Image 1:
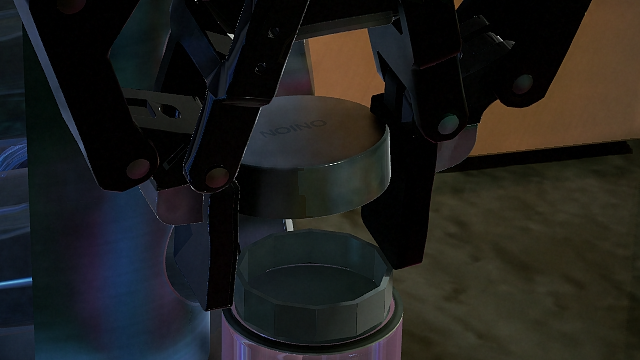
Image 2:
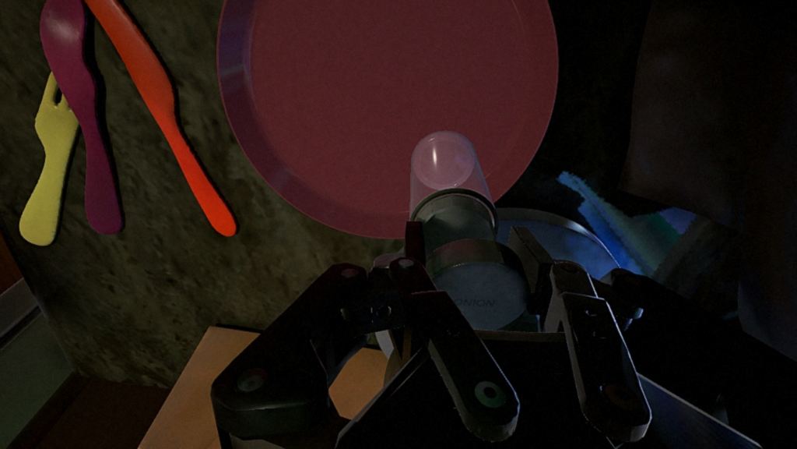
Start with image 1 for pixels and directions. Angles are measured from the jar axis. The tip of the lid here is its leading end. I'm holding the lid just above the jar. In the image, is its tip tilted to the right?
Yes
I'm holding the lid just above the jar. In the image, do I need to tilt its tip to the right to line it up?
No
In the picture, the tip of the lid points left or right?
right
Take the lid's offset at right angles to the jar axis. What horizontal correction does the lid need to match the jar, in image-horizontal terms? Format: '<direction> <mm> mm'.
right 4 mm
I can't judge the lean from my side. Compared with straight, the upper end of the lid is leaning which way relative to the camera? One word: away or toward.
away
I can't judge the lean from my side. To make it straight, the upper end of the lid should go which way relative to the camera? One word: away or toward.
toward
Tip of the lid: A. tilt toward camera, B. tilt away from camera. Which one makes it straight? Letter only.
B
